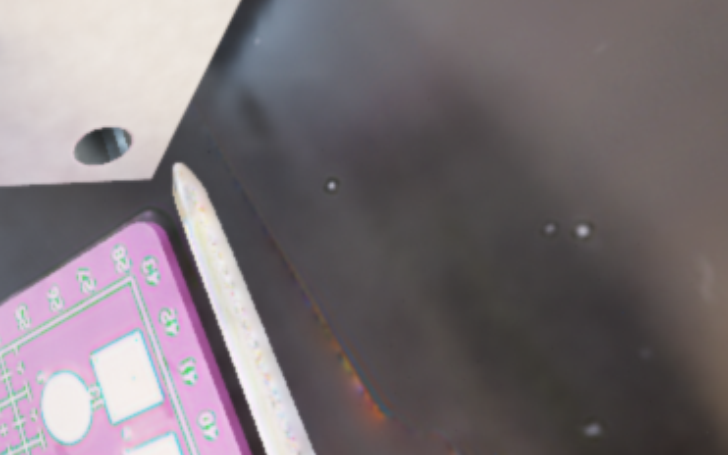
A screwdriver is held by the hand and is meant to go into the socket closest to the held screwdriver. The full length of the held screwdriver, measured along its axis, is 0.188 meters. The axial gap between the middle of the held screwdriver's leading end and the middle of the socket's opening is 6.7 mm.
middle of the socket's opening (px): [102, 146]
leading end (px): [177, 163]
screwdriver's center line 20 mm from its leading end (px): [236, 322]
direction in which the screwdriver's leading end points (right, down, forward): [-0.35, -0.85, 0.39]
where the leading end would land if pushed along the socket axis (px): [161, 121]

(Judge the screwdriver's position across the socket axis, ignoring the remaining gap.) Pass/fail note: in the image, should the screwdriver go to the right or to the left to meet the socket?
To the left

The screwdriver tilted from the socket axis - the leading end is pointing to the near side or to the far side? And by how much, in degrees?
near side, 10 degrees

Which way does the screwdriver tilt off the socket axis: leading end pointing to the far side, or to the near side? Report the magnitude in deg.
near side, 10 degrees
